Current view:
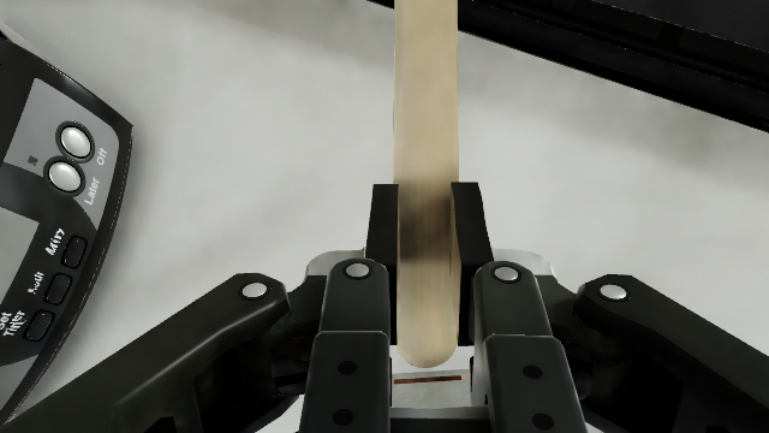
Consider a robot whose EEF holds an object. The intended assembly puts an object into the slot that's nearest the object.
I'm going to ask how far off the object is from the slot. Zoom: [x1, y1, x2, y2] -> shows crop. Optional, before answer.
[250, 133, 550, 433]
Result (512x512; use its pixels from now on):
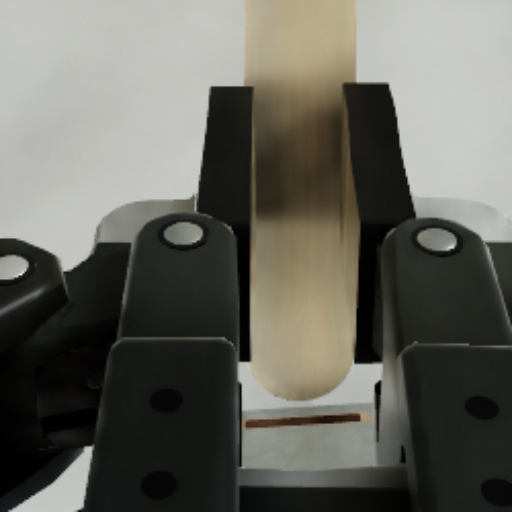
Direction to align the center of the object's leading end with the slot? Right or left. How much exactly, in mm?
right, 0.3 mm
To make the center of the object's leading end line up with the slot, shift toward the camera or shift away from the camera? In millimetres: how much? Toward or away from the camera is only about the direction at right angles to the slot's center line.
toward, 5.2 mm
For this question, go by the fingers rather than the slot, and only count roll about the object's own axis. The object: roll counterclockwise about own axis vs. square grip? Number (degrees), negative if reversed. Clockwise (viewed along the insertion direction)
2
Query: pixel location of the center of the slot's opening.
x=302, y=421
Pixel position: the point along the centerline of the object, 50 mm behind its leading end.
x=300, y=100
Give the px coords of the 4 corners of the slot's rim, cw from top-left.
x=245, y=420, x=359, y=413, x=361, y=421, x=244, y=428
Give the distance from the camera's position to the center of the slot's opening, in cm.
17.2 cm
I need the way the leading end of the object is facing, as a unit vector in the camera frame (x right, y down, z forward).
[0.01, 0.97, 0.26]
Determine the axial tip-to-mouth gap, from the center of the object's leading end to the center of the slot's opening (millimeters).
1.1 mm
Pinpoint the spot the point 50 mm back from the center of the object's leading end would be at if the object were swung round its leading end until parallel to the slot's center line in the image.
x=276, y=100
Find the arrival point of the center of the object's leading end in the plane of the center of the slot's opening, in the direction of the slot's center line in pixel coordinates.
x=299, y=405
